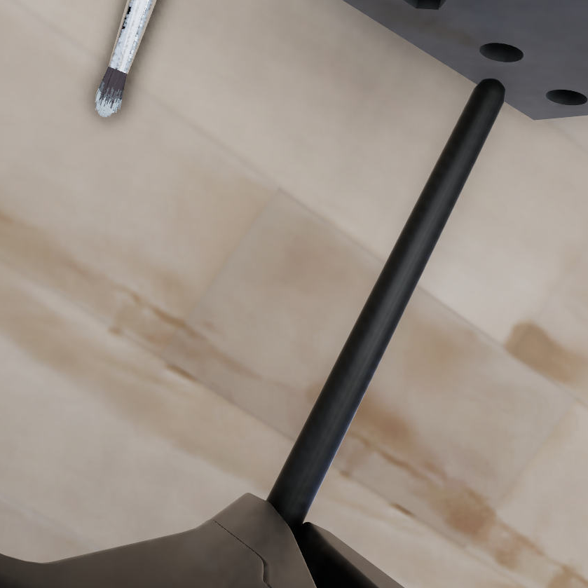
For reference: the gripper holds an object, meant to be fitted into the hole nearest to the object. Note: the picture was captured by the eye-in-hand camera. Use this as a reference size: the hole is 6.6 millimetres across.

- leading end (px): (495, 81)
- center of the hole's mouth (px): (501, 52)
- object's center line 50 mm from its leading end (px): (348, 383)
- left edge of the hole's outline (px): (479, 49)
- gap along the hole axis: 5 mm
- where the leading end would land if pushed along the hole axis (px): (502, 52)
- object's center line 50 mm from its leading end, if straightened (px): (419, 410)

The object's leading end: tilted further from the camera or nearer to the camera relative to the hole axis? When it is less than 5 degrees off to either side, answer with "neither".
neither

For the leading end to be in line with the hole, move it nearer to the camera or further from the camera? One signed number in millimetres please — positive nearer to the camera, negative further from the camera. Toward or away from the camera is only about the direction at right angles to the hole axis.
0
